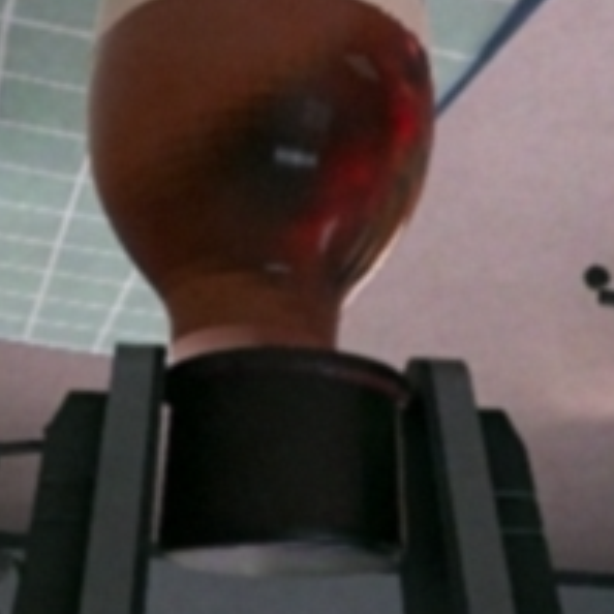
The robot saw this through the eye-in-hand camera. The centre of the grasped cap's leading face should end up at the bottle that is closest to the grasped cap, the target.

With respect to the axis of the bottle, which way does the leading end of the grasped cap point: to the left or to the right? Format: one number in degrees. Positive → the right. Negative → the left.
1

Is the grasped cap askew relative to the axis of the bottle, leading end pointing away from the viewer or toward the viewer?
toward

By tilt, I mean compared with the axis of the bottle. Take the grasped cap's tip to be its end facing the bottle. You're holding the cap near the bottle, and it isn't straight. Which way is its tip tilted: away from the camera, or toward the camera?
toward

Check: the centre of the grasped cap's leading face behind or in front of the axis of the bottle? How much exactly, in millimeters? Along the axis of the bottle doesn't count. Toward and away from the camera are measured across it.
in front, 17.4 mm

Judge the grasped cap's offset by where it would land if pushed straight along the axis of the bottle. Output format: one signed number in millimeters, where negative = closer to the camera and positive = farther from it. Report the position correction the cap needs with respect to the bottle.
17.4

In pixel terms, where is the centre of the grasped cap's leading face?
[284, 384]

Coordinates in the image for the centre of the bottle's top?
[253, 356]

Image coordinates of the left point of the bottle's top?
[168, 354]

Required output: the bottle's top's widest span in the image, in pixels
168 px

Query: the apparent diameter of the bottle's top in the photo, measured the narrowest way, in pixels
59 px

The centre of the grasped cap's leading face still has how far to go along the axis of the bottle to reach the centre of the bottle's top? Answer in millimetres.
9.7 mm

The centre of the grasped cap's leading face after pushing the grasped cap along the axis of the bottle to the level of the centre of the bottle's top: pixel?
[285, 314]

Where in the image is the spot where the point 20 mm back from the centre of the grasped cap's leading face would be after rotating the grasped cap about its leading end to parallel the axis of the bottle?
[282, 553]

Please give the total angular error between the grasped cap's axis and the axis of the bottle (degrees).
2°
